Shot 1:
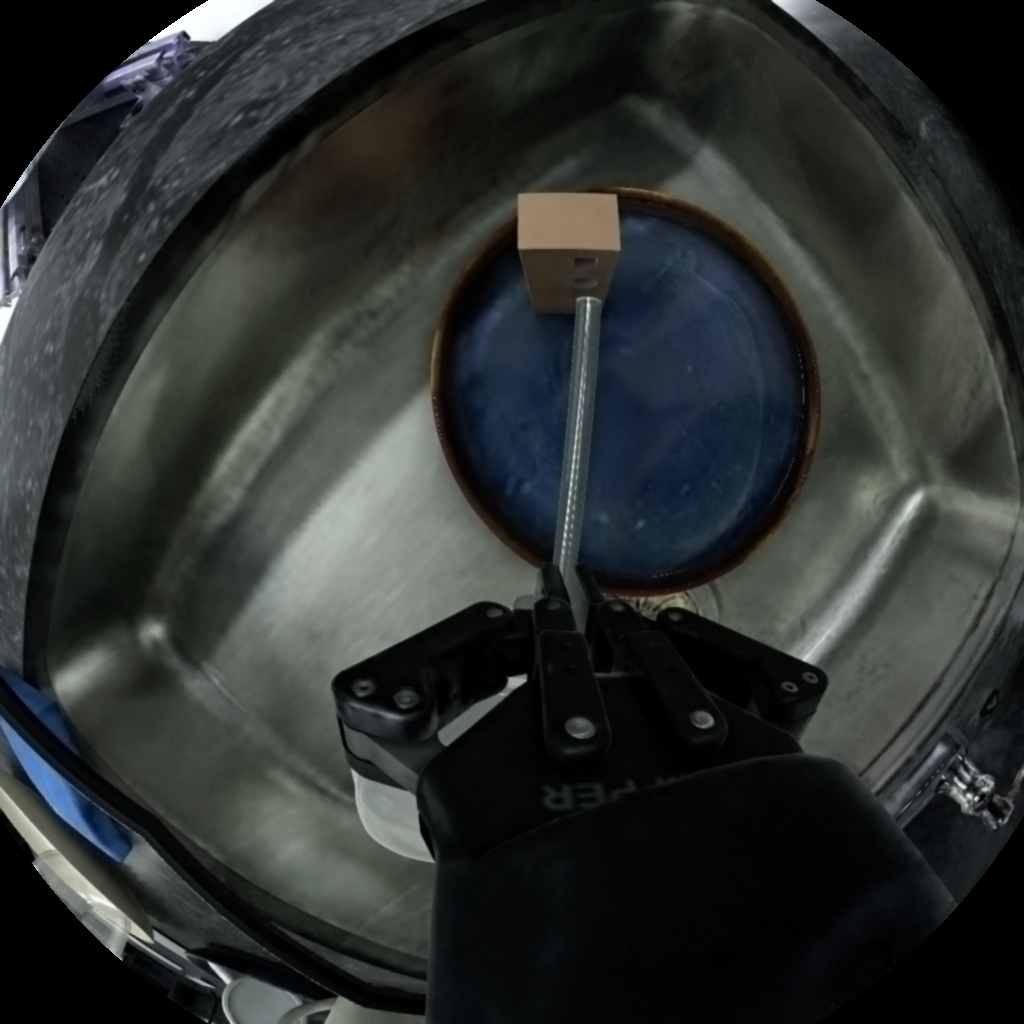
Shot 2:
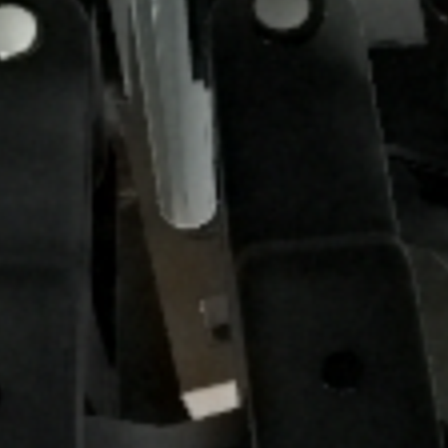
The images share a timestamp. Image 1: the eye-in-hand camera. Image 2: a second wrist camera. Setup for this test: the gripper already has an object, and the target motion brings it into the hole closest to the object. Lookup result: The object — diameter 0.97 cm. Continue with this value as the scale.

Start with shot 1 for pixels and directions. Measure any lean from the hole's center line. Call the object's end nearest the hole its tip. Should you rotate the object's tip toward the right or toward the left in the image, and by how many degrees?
Toward the left, 4°

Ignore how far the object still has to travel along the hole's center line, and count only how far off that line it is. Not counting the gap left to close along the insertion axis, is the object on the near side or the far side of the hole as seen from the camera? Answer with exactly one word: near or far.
near

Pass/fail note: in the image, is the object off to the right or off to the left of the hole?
Off to the right

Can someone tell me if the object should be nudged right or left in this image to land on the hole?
It should be nudged left.

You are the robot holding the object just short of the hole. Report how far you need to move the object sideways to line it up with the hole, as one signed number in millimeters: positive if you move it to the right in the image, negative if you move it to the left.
-2 mm
